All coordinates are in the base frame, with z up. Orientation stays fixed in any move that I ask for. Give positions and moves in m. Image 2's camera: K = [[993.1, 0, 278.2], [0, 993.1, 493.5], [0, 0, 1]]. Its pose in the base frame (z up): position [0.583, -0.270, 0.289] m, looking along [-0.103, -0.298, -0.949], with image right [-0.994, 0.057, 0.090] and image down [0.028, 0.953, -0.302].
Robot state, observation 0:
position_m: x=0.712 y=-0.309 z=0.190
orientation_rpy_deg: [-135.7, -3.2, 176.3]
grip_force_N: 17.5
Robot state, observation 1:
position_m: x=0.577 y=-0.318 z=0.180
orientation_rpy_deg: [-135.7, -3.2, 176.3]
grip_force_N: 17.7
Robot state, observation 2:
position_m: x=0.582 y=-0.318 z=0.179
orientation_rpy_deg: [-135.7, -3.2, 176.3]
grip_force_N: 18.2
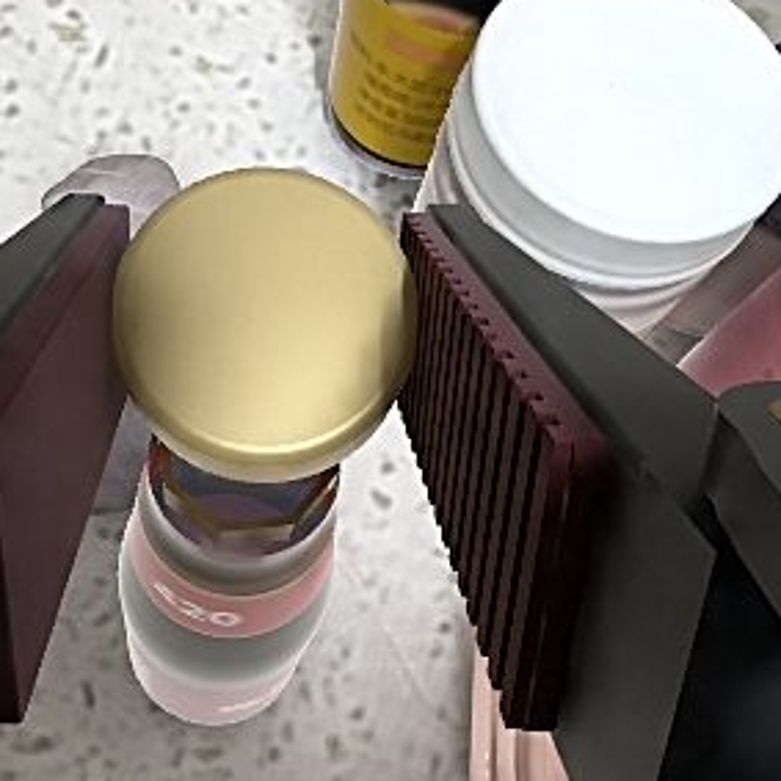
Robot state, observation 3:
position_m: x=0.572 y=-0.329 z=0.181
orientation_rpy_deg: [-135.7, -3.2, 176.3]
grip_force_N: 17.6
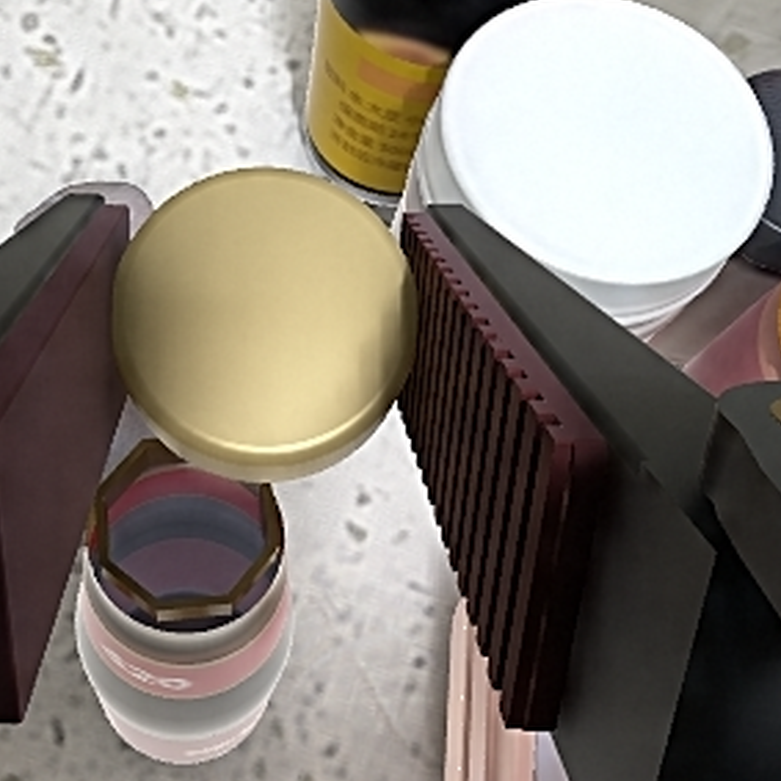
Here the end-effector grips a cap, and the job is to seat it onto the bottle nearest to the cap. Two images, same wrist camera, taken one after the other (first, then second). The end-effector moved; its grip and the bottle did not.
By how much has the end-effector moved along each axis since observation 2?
x=-0.010 y=-0.011 z=0.002
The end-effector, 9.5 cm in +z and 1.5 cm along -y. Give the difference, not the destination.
x=0.000 y=-0.015 z=0.095
